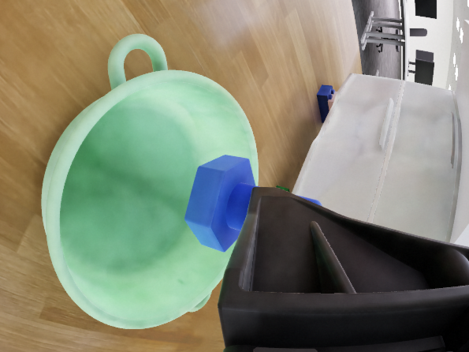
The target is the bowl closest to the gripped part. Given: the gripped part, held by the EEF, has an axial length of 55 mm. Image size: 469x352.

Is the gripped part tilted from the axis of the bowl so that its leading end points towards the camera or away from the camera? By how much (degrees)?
Towards, 9°
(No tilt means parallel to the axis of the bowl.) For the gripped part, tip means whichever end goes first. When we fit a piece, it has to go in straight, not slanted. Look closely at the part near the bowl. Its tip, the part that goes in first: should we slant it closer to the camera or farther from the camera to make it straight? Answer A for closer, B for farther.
B
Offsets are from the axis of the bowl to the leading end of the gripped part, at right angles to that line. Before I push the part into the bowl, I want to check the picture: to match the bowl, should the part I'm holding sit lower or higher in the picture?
lower
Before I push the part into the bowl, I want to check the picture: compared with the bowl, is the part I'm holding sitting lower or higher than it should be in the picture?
higher
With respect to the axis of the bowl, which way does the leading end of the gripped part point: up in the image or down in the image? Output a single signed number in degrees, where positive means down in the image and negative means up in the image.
4
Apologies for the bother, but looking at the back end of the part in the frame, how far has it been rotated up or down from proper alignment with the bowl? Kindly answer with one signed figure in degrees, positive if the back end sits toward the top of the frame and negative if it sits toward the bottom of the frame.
+4°
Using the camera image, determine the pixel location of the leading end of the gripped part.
[212, 199]
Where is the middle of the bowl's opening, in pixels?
[184, 212]
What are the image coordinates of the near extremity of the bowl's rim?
[65, 172]
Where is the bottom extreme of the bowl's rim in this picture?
[147, 323]
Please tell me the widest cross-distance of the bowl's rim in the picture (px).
250 px
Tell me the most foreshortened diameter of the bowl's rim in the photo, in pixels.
185 px
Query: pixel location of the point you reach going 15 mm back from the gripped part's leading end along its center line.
[238, 205]
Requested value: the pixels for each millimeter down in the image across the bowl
1.8
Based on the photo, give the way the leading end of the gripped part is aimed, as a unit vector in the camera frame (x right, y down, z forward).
[-0.88, -0.24, 0.40]
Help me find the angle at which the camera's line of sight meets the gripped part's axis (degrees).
61°
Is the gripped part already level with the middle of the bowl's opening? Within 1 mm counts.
No
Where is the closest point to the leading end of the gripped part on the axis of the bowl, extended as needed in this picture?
[207, 221]
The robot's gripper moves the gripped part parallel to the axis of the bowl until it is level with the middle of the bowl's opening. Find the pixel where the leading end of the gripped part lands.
[188, 191]
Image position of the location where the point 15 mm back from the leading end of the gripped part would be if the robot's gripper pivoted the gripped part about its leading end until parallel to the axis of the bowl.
[235, 206]
